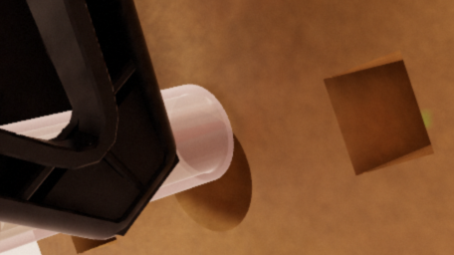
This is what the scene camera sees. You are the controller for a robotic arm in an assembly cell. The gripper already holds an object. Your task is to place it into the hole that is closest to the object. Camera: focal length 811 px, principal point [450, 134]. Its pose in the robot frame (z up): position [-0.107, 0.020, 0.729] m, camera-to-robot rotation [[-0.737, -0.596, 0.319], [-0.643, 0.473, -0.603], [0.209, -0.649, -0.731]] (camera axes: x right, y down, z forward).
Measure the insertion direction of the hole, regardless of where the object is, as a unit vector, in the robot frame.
[0.00, -0.94, -0.35]

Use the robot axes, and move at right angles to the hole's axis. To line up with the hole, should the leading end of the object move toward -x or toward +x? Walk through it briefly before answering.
Move toward the bottom of the picture ≈ 6.1 mm, along [-0.76, 0.22, -0.61]
Move away from the viewer ≈ 2.3 mm, along [0.65, 0.26, -0.71]
x: 6.1 × -0.76 + 2.3 × 0.65 = -3.1 mm
So: -x

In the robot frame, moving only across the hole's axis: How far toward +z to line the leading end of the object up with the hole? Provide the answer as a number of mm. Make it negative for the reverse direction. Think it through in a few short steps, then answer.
Move toward the bottom of the picture ≈ 6.1 mm, along [-0.76, 0.22, -0.61]
Move away from the viewer ≈ 2.3 mm, along [0.65, 0.26, -0.71]
z: 6.1 × -0.61 + 2.3 × -0.71 = -5.4 mm
So: -5.4

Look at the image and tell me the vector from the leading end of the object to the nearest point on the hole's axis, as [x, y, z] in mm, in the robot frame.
[-3.2, 2.0, -5.4]

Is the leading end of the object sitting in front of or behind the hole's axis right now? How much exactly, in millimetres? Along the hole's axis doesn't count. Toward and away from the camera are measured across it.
2.3 mm in front
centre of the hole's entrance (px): [206, 172]
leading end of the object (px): [198, 132]
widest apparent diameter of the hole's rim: 125 px
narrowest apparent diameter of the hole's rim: 81 px
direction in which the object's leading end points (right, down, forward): [0.53, -0.22, 0.82]
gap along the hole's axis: 1.0 mm
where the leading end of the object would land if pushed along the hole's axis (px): [203, 131]
